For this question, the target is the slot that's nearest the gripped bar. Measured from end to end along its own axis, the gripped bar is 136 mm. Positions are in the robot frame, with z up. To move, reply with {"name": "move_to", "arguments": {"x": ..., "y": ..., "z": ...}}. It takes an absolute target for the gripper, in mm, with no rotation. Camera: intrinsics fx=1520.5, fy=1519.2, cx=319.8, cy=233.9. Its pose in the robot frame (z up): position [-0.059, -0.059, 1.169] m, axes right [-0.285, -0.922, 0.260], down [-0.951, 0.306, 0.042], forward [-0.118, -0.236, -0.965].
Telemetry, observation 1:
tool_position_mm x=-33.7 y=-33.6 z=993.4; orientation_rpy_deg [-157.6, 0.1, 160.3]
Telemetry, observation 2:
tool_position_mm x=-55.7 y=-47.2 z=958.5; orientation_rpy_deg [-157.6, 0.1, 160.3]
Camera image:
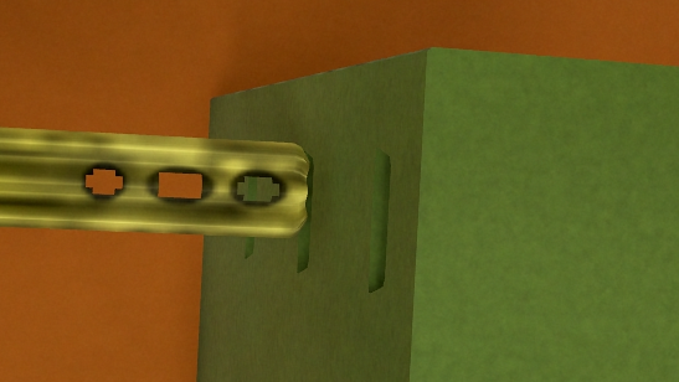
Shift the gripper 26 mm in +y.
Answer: {"name": "move_to", "arguments": {"x": -55.7, "y": -21.2, "z": 958.5}}
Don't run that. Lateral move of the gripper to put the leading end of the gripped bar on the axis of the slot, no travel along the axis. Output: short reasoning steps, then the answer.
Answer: Now at x=-55.7 y=-47.2 z=958.5
Move by x=-3.0 y=1.1 z=-10.4
x: -55.7 - 3.0 = -58.7
y: -47.2 + 1.1 = -46.1
z: 958.5 - 10.4 = 948.1
Final answer: {"name": "move_to", "arguments": {"x": -58.7, "y": -46.1, "z": 948.1}}
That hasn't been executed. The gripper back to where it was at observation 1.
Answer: {"name": "move_to", "arguments": {"x": -33.7, "y": -33.6, "z": 993.4}}
